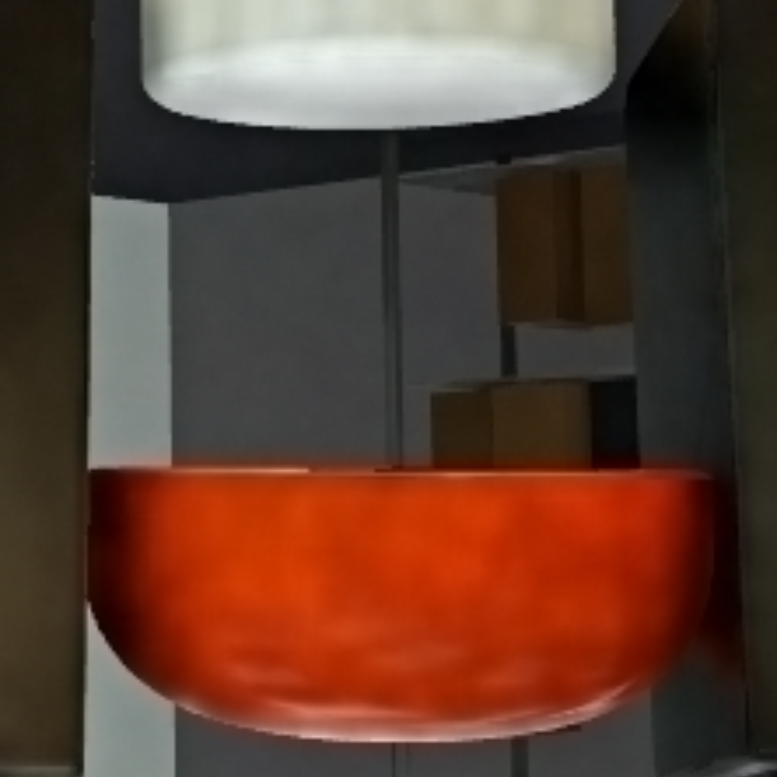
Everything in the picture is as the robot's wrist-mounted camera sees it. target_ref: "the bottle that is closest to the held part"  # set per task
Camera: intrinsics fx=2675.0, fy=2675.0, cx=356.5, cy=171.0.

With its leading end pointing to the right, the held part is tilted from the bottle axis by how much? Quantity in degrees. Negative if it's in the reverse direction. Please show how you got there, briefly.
Leading end at (397, 469)
10 mm back along its center line: (396, 686)
If it were straight, that would be at (402, 686)
The difference has a component of 5.7 px to the left
At about 21.59 px/mm, that's 5.7 / 21.59 = 0.3 mm
Its rear end leans asin(0.3 / 10) = 2° that way, so its leading end points to the right
Answer: 2
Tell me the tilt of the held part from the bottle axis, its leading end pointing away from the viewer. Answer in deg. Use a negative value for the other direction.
-2
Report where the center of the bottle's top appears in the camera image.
(379, 96)
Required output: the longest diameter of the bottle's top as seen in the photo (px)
472 px
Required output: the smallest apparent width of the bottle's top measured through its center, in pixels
77 px
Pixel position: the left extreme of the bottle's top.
(141, 102)
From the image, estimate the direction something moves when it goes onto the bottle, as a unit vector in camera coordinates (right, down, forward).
[-0.02, -0.99, 0.13]
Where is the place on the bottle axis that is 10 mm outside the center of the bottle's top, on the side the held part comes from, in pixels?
(384, 310)
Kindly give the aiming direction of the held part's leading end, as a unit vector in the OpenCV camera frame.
[0.00, -0.99, 0.10]
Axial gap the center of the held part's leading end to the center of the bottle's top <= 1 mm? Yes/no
no
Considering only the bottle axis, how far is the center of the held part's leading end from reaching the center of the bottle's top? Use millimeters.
17.2 mm
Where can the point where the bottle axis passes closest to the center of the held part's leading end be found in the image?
(388, 468)
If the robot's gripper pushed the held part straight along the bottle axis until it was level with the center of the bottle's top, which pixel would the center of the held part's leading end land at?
(388, 105)
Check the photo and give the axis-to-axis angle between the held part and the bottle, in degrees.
2°
